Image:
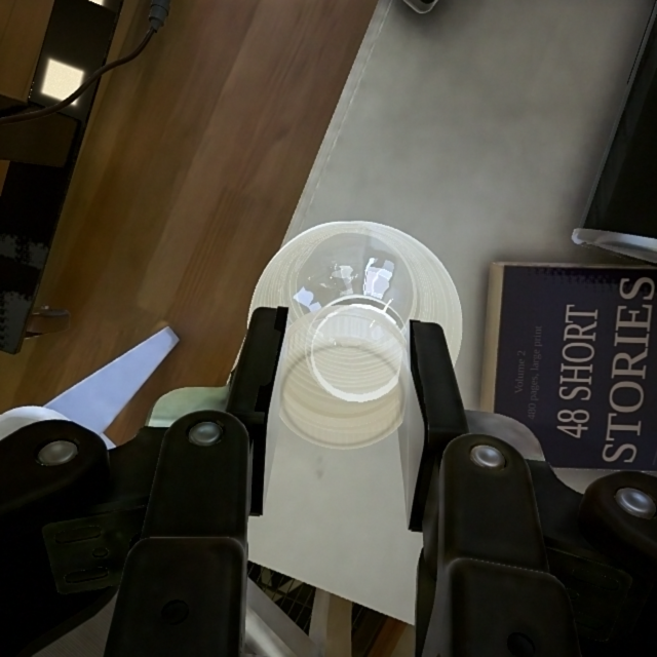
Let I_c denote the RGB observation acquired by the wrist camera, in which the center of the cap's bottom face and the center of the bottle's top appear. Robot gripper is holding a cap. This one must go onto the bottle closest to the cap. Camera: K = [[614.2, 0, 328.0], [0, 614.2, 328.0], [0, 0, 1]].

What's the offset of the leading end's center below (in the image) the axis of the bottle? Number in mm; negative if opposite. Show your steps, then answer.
Leading end at [343, 364], bottle at [358, 355]
Gap along the axis ≈ 12.8 mm
Pushed straight on, it lands at [342, 353]
Its miss has a component of 2.1 px up in the image
Scale that way ≈ 4.36 px/mm
Offset = 2.1 / 4.36 = 0.5 mm
=> -0.5
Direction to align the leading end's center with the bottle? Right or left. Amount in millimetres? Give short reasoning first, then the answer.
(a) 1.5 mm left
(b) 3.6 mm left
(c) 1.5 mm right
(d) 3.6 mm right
Leading end at [343, 364], bottle at [358, 355]
Gap along the axis ≈ 12.8 mm
Pushed straight on, it lands at [342, 353]
Its miss has a component of 15.9 px left
Scale that way ≈ 4.44 px/mm
Offset = 15.9 / 4.44 = 3.6 mm
=> d
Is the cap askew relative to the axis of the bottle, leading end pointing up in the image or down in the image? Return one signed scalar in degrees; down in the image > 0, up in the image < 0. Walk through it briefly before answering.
Leading end at [343, 364]
10 mm back along its center line: [342, 393]
If it were straight, that would be at [343, 375]
The difference has a component of 18.9 px down in the image
At about 5.14 px/mm, that's 18.9 / 5.14 = 3.7 mm
Its rear end leans asin(3.7 / 10) = 22° that way, so its leading end points up in the image
=> -22
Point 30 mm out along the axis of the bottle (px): [363, 387]
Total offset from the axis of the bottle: 3.6 mm
